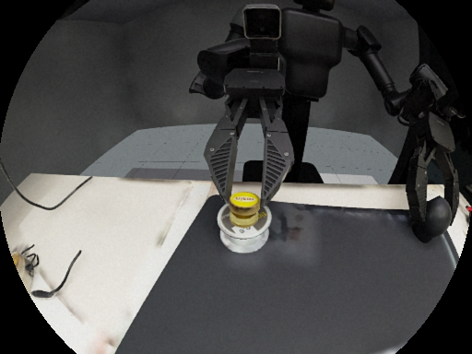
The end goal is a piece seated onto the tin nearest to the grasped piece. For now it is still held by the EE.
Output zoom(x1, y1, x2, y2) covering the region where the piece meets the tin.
zoom(180, 170, 280, 270)
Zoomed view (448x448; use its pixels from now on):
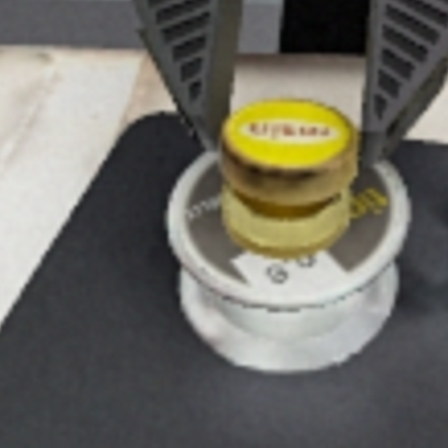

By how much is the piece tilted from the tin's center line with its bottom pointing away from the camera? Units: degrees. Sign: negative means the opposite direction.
-10

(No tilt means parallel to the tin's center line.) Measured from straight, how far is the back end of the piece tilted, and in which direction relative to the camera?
10°, away from the camera

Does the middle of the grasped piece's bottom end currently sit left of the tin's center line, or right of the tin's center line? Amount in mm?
1 mm right
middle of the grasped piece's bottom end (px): [288, 161]
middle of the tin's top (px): [286, 178]
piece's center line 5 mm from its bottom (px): [289, 142]
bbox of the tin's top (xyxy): [226, 137, 346, 223]
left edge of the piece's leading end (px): [219, 159]
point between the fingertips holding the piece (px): [287, 143]
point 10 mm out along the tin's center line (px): [286, 146]
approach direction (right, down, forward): [0.03, 0.82, 0.58]
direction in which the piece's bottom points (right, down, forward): [0.00, 0.90, 0.43]
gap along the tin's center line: 6 mm
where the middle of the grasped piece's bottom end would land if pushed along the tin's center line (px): [288, 179]
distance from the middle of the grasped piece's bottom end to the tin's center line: 1 mm
